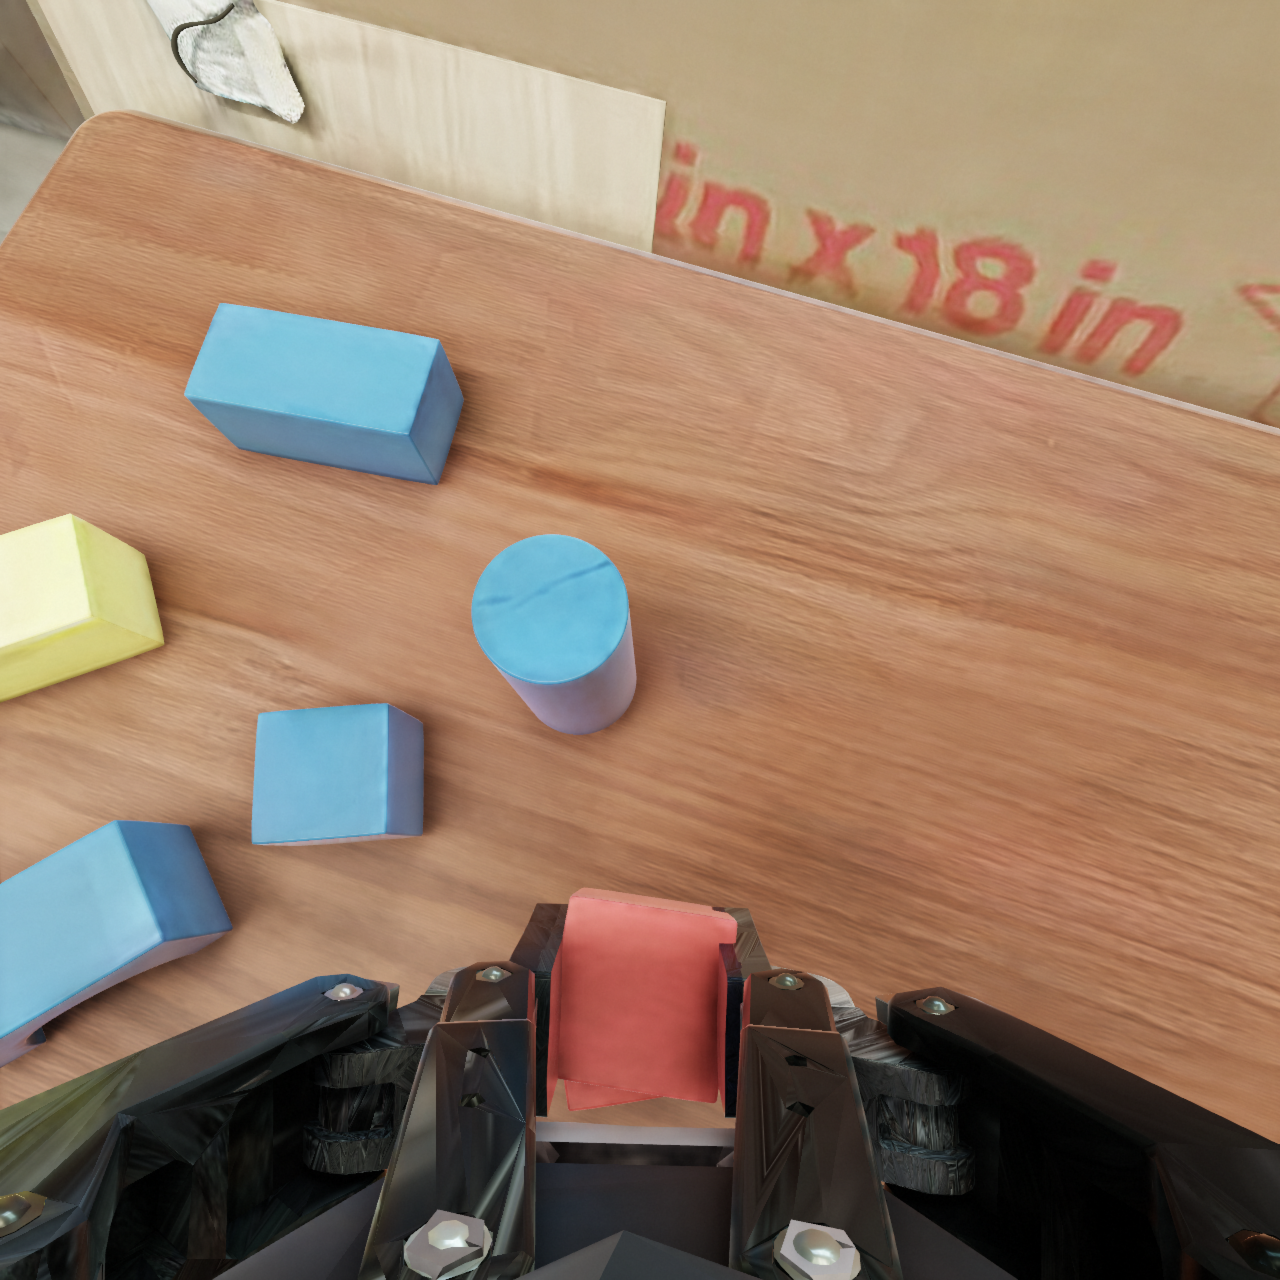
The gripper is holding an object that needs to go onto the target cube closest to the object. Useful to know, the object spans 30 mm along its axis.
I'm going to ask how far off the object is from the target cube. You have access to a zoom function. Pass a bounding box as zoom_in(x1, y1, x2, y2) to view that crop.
zoom_in(380, 730, 840, 1190)
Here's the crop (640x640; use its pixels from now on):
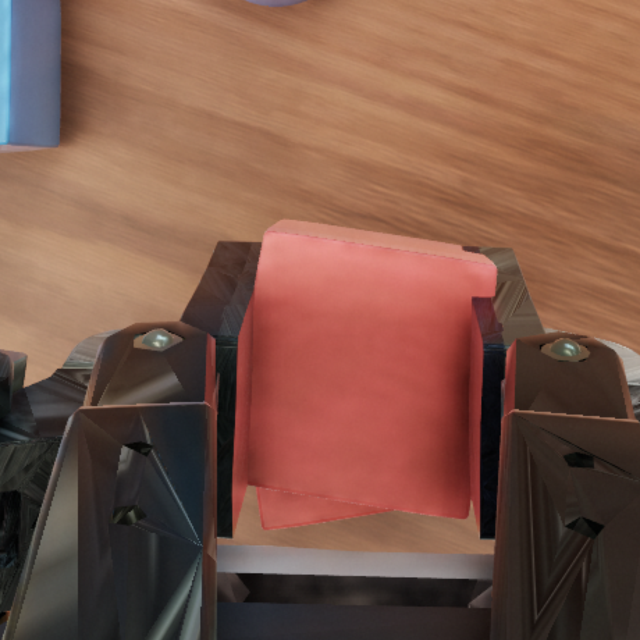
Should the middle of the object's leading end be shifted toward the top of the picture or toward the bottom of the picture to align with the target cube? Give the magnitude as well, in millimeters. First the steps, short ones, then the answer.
Leading end at (364, 333), target cube at (346, 404)
Gap along the axis ≈ 0.7 mm
Pushed straight on, it lands at (364, 333)
Its miss has a component of 70.8 px toward the top of the picture
Scale that way ≈ 7.48 px/mm
Offset = 70.8 / 7.48 = 9.5 mm
Answer: down, 9.5 mm
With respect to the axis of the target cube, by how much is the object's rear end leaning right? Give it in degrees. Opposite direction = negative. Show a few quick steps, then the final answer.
Leading end at (364, 333)
30 mm back along its center line: (363, 375)
If it were straight, that would be at (360, 368)
The difference has a component of 2.9 px right
At about 8.4 px/mm, that's 2.9 / 8.4 = 0.3 mm
Its rear end leans asin(0.3 / 30) = 1° that way, so its leading end points left
Answer: +1
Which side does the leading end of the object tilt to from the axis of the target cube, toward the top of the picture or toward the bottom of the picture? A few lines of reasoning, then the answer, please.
Leading end at (364, 333)
30 mm back along its center line: (363, 375)
If it were straight, that would be at (360, 368)
The difference has a component of 7.8 px toward the bottom of the picture
At about 9.09 px/mm, that's 7.8 / 9.09 = 0.9 mm
Its rear end leans asin(0.9 / 30) = 2° that way, so its leading end points toward the top of the picture
Answer: up
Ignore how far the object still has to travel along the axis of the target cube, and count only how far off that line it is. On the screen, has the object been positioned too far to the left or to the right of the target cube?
It has been positioned too far to the right.
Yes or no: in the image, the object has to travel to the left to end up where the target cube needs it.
Yes
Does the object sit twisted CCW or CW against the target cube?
It sits twisted 18° CW.
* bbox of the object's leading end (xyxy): [248, 216, 475, 457]
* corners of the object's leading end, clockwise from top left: (281, 216), (475, 247), (450, 457), (248, 423)
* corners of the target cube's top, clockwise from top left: (233, 311), (427, 278), (464, 500), (260, 536)
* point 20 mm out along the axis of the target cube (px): (341, 435)
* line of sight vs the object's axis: 9 deg
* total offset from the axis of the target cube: 9.8 mm
